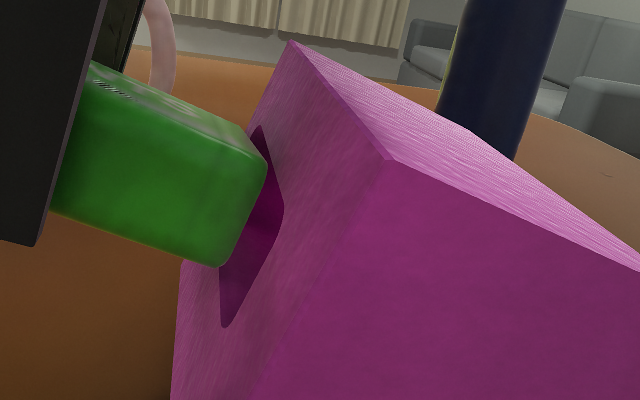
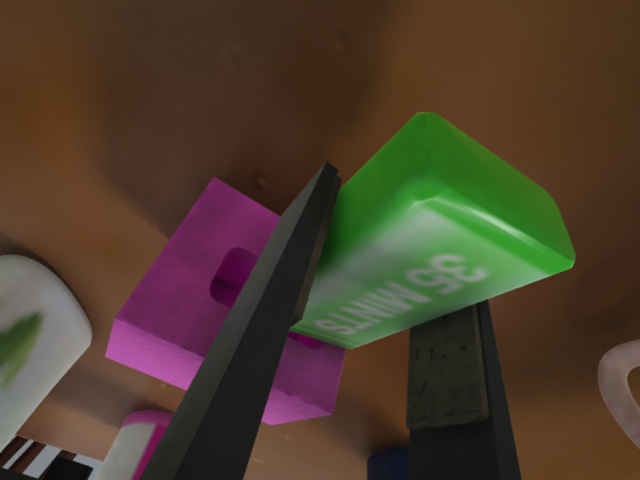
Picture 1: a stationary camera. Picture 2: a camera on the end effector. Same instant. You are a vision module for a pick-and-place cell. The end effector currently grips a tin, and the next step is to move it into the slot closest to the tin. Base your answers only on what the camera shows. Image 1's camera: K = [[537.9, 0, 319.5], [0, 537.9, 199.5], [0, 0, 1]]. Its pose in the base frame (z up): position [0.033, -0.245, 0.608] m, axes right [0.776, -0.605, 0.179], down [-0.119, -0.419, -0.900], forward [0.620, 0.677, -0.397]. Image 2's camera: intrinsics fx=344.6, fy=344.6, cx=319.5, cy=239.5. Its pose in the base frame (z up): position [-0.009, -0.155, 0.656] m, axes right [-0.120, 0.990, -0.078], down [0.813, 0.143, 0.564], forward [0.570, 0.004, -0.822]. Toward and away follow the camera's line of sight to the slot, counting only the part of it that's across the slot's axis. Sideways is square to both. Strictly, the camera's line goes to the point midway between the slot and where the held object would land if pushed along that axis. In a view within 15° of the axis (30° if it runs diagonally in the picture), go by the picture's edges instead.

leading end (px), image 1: [233, 189]
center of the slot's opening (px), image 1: [243, 211]
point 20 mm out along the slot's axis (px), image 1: [141, 172]
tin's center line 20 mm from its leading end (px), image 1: [142, 152]
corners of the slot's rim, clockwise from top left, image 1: [259, 118], [288, 217], [221, 342], [216, 207]
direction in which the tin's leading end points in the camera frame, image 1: [0.87, 0.36, 0.34]
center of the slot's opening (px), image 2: [277, 297]
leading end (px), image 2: [308, 308]
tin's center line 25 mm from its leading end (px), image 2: [344, 286]
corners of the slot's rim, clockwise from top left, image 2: [232, 242], [336, 300], [323, 354], [203, 295]
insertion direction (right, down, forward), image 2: [-0.51, 0.46, 0.73]
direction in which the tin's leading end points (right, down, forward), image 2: [-0.52, 0.45, 0.73]
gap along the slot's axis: 1 mm
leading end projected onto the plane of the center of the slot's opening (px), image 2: [307, 309]
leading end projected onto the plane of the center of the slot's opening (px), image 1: [236, 190]
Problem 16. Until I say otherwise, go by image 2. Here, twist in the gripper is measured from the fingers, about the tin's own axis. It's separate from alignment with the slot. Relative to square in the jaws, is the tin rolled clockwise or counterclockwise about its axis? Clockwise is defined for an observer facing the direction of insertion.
counterclockwise
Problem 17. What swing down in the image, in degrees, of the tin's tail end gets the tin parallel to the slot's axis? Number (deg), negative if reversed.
-0.9
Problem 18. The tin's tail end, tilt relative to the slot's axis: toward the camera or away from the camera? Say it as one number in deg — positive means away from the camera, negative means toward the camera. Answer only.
0.0
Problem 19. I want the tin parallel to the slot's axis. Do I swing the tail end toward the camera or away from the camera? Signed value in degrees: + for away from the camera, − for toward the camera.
0.0
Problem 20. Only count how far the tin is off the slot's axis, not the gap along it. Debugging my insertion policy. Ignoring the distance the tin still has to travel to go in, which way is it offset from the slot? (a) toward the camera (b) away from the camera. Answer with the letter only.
b
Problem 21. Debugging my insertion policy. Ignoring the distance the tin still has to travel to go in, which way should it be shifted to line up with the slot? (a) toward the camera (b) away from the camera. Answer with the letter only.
a
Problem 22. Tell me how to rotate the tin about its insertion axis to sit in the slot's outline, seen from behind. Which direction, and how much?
Clockwise, 9.6 degrees
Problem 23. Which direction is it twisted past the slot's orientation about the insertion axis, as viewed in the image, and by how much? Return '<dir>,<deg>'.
counterclockwise,9.6
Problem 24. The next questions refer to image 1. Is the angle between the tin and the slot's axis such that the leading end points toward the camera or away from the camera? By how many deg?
0.5° toward
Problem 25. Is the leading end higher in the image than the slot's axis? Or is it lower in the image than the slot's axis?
higher
